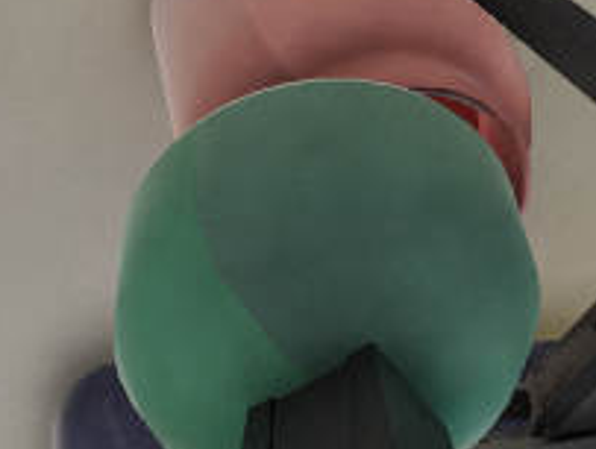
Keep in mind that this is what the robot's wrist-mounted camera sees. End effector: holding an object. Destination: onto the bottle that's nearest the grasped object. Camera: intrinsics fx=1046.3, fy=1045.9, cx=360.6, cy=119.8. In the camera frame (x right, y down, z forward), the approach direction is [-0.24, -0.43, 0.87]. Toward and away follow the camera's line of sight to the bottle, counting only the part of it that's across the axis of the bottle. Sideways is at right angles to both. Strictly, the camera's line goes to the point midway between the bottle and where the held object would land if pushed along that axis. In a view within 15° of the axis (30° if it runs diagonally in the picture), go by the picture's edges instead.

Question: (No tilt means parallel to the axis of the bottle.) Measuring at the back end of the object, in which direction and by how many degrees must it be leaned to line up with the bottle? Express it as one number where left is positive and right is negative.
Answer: -9.4°
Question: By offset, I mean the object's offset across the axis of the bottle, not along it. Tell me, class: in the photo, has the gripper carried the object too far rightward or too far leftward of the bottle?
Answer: It has carried it too far leftward.
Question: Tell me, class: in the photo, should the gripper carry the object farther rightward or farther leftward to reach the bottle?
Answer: It should carry it farther rightward.
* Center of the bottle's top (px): (397, 210)
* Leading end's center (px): (319, 242)
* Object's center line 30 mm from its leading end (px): (332, 356)
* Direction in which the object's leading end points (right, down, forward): [-0.11, -0.52, 0.85]
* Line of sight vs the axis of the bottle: 35.0°
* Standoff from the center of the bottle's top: 6 mm
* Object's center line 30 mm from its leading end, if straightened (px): (358, 340)
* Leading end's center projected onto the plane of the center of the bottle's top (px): (312, 224)
